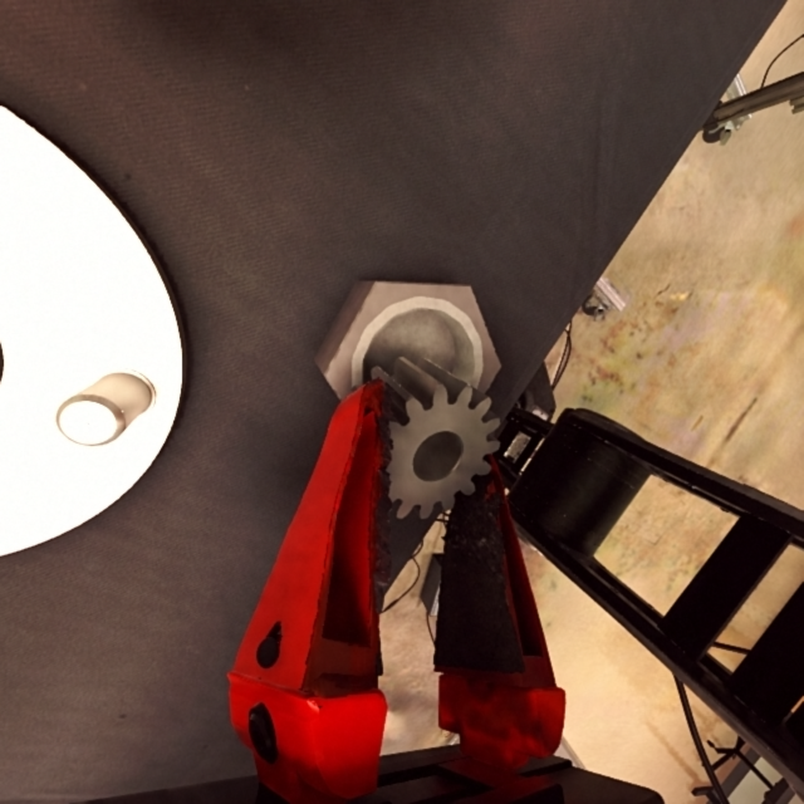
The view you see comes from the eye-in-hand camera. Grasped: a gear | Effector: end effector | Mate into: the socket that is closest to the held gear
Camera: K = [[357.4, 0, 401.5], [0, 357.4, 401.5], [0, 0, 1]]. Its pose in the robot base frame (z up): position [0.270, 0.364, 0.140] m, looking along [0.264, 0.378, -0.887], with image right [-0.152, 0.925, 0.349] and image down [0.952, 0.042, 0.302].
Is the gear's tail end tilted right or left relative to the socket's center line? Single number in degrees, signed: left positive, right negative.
-4
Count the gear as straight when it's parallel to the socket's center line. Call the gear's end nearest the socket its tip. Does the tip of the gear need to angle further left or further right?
Further right
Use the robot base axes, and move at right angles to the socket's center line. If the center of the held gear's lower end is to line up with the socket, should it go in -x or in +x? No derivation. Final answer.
-x
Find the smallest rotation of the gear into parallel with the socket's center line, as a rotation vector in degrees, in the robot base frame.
[5, -5, 0]
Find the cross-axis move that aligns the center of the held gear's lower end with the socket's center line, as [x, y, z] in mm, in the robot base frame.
[-14.4, 9.1, 0.0]
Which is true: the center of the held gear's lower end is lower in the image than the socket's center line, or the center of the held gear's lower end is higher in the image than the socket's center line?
Lower
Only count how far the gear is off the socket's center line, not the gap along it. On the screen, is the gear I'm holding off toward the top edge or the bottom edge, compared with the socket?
bottom
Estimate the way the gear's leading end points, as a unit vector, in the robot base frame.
[-0.09, -0.08, -0.99]
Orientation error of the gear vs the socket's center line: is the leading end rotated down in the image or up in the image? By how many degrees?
Up, 6°
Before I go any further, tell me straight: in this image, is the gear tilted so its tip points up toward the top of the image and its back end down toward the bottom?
Yes
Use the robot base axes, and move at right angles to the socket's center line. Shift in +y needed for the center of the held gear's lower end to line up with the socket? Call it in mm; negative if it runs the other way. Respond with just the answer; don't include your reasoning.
+9.1
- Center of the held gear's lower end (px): (401, 417)
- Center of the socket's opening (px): (421, 370)
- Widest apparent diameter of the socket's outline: 123 px
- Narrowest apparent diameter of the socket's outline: 109 px
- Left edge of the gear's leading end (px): (338, 428)
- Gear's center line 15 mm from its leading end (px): (421, 439)
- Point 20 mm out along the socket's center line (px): (447, 385)
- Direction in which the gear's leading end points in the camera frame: [-0.41, -0.39, 0.83]
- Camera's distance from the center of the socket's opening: 12.7 cm
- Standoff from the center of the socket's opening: 9.9 mm
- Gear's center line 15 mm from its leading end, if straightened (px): (419, 435)
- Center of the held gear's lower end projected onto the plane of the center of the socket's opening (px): (391, 408)
